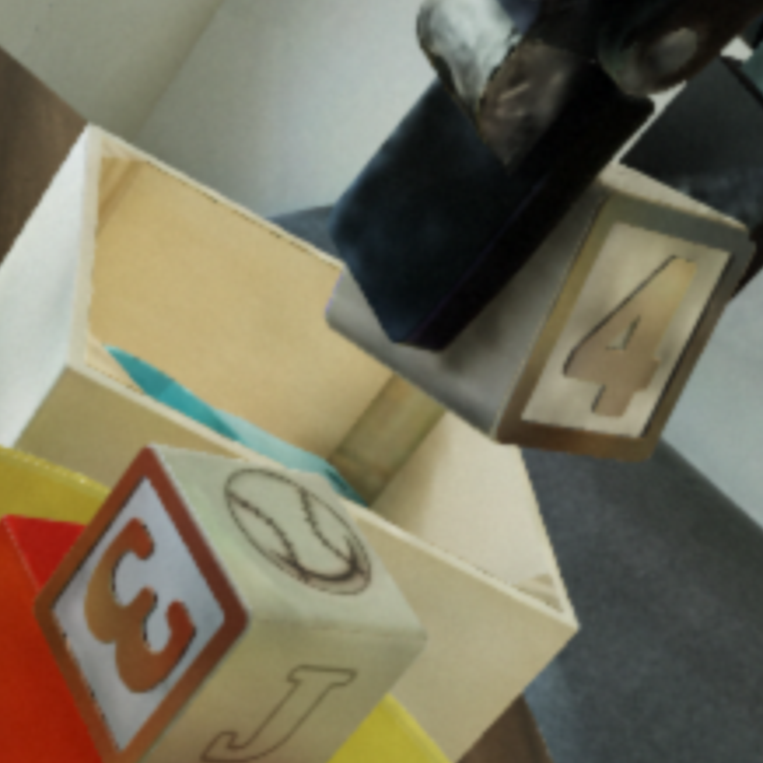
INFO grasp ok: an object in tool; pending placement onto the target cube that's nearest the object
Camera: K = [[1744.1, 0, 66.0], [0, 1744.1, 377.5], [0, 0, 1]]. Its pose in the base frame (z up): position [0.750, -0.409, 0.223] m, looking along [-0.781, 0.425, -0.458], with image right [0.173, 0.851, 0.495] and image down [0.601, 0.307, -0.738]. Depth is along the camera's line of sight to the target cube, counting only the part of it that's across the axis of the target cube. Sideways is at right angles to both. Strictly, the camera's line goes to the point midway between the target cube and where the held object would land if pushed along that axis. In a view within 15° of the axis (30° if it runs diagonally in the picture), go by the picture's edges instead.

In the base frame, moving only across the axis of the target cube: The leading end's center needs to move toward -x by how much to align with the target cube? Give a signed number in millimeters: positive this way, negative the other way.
-5.1
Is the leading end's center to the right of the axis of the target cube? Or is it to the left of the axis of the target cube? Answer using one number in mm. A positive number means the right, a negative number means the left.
6.7
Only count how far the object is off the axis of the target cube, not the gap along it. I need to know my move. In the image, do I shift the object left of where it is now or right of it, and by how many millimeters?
Left of it, 6.7 mm
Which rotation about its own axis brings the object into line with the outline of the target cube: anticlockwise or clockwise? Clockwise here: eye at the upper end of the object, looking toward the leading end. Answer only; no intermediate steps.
clockwise
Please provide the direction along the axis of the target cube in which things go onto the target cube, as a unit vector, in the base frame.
[0.00, 0.00, -1.00]
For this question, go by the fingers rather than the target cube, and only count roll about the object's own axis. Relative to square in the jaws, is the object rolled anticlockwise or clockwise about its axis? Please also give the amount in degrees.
6° anticlockwise
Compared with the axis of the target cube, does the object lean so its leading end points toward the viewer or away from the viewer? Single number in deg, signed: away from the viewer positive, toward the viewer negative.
-7
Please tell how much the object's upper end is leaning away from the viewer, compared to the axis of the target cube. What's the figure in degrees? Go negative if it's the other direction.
7
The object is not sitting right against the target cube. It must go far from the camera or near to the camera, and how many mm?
Near to the camera, by 12.1 mm.
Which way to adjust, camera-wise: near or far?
Near.
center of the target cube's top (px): (291, 537)
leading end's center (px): (480, 394)
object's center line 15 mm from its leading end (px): (535, 281)
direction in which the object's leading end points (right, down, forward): [-0.36, 0.88, 0.30]
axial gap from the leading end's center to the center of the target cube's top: 24.6 mm
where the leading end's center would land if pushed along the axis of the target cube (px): (362, 538)
